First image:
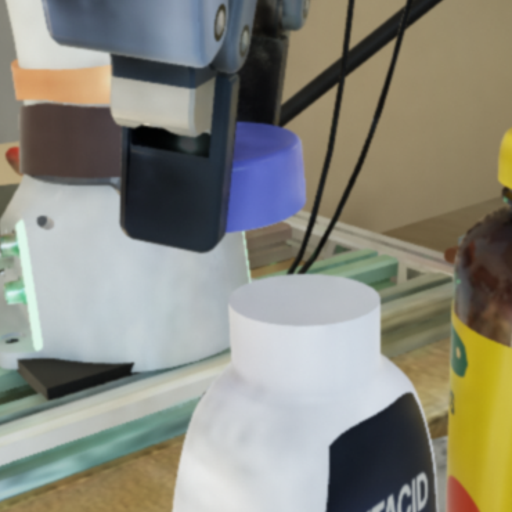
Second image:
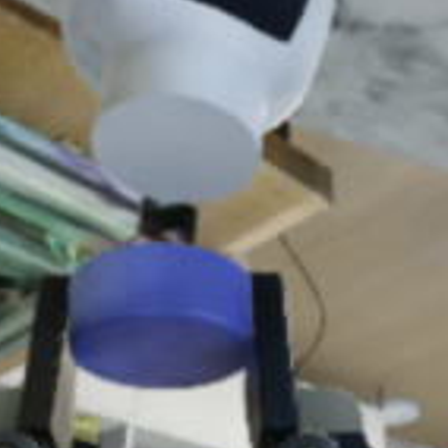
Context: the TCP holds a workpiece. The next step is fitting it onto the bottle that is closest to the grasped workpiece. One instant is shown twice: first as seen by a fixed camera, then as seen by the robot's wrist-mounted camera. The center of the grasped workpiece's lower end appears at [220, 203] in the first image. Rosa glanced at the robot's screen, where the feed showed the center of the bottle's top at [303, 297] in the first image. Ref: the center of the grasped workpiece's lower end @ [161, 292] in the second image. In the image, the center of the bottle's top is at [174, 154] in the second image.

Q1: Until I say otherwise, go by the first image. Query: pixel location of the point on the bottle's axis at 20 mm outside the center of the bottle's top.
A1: [301, 214]
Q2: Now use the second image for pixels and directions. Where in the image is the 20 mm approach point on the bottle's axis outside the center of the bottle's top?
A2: [163, 236]
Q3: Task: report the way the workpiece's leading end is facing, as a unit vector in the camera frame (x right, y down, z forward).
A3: [0.02, -0.82, 0.57]
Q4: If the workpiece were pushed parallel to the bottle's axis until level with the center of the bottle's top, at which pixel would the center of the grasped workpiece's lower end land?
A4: [173, 207]
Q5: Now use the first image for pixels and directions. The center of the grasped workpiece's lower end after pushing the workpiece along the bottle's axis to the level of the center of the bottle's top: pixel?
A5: [225, 291]
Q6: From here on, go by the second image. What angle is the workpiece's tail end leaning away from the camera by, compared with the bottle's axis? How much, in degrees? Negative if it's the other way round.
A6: -2
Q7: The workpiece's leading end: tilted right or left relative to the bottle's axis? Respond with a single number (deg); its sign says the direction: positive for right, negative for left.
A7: -6
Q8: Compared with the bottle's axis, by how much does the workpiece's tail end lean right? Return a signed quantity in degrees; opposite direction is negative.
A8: 6
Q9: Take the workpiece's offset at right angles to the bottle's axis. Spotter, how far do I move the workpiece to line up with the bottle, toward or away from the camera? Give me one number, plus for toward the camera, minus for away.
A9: +19.5 mm
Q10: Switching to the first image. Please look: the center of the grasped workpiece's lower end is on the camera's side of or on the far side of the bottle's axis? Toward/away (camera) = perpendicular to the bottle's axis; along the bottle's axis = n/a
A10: far side
